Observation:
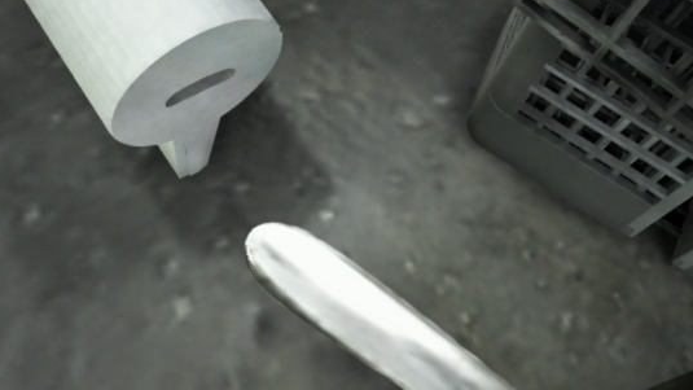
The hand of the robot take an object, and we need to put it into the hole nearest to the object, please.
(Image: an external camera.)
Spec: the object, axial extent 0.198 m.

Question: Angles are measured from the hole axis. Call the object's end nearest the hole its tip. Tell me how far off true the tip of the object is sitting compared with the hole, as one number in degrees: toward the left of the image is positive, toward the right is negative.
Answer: 19°
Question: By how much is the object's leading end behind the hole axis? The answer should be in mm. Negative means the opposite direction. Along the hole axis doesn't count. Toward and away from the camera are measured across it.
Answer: -5
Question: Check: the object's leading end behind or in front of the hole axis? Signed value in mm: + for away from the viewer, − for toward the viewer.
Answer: -5
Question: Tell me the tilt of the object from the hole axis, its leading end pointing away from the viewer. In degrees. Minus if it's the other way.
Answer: -6
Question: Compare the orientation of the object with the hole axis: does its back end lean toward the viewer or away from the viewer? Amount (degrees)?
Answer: Away, 6 degrees
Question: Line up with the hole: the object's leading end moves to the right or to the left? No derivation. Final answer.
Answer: Right
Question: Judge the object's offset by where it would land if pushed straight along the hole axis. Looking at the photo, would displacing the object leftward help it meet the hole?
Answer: No
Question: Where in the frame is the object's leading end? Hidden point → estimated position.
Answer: (250, 233)
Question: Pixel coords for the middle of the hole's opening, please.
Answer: (201, 85)
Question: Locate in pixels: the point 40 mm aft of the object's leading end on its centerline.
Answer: (456, 383)
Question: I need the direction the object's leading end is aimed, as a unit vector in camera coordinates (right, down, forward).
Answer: [-0.82, -0.57, 0.09]
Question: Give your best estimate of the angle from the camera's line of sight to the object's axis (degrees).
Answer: 82 degrees
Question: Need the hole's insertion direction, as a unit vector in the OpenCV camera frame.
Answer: [-0.59, -0.76, 0.27]
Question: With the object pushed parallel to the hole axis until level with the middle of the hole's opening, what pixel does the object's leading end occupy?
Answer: (159, 98)
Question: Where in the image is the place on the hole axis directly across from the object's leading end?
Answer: (290, 213)
